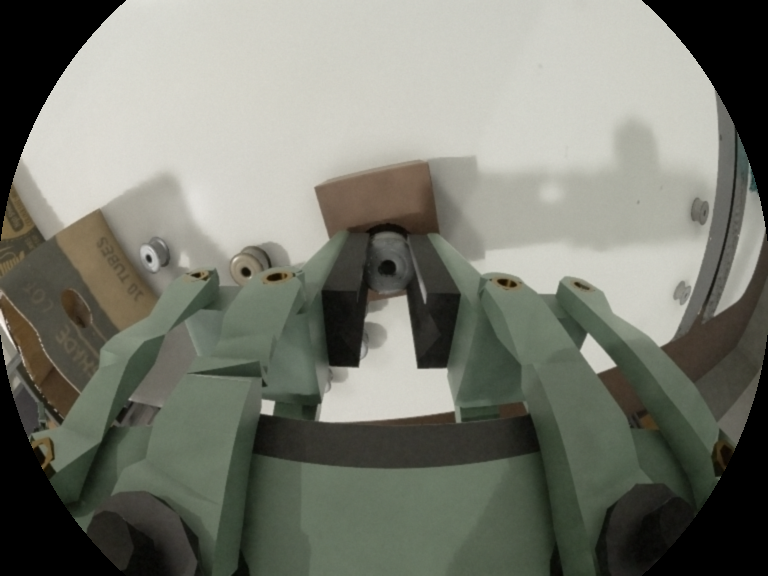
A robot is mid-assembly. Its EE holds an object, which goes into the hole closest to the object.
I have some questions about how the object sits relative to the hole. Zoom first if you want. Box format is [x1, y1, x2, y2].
[340, 190, 450, 300]
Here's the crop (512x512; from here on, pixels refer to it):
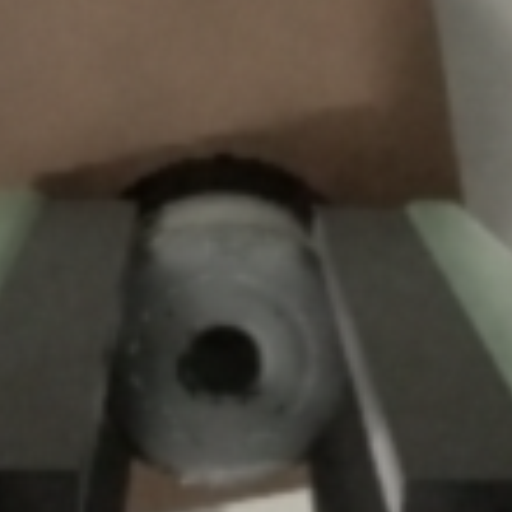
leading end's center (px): (222, 315)
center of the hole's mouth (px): (220, 292)
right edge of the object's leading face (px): (349, 313)
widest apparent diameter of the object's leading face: 254 px
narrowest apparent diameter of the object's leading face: 239 px
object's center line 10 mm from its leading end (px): (223, 355)
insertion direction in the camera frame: [0.00, -0.49, 0.87]
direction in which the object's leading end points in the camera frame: [0.00, -0.42, 0.91]
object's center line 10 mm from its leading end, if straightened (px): (223, 364)
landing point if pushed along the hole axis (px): (221, 308)

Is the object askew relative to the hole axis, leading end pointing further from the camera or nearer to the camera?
further

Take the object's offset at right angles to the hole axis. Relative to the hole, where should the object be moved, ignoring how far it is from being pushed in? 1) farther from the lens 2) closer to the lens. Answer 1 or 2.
2
